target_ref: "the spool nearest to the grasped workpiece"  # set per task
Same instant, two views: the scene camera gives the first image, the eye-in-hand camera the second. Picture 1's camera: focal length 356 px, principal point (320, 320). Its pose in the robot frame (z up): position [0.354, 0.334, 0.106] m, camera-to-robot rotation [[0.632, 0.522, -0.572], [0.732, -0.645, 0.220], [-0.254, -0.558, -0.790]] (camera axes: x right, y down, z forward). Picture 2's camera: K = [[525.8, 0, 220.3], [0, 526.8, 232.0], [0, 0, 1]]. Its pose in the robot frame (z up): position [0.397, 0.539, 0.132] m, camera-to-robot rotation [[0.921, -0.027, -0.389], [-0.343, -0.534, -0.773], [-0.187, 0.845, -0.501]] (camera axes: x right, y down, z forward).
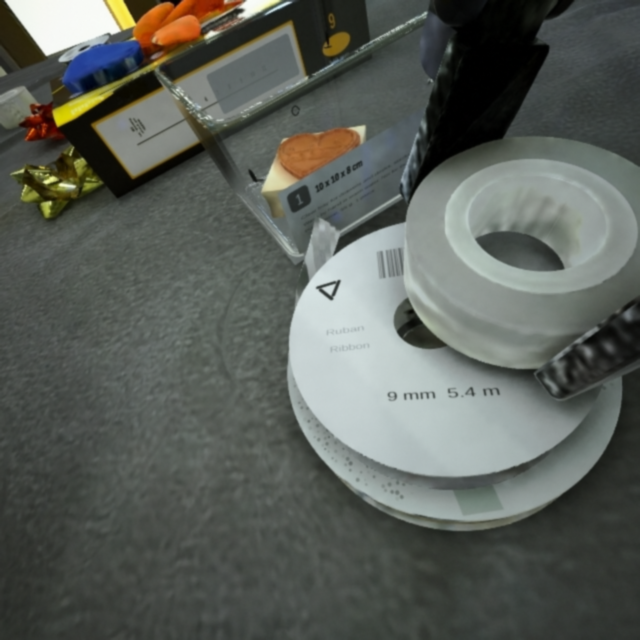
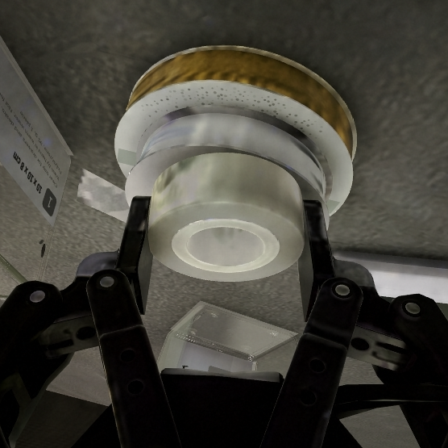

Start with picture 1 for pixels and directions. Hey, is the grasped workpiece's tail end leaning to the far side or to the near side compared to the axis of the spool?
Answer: near side

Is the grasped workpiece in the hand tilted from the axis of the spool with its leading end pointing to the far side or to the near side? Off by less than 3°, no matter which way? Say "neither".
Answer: far side

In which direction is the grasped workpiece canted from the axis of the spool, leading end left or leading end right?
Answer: left

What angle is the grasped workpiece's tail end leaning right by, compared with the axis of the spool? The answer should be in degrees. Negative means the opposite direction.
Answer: 6

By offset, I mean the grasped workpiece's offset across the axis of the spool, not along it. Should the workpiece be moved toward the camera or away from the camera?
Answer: toward the camera
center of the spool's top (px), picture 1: (428, 318)
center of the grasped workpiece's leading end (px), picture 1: (505, 268)
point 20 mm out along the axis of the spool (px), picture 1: (427, 270)
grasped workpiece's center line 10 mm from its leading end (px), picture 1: (517, 244)
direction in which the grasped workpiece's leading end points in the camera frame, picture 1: [0.18, 0.45, 0.88]
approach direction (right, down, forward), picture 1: [0.25, 0.56, 0.79]
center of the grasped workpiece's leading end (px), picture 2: (223, 200)
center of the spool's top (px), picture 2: (224, 214)
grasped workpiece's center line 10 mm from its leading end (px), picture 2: (223, 223)
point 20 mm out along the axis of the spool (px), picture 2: (215, 257)
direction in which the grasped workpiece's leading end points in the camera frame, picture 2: [0.03, -0.85, 0.52]
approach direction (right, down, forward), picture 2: [0.19, -0.85, 0.50]
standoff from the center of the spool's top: 7.8 mm
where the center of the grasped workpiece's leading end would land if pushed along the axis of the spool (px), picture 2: (227, 182)
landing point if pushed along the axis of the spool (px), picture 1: (501, 287)

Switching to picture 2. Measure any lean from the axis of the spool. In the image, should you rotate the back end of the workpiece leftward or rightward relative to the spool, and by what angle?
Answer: Leftward, 9°

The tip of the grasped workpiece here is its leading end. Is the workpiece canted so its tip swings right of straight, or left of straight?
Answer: Left
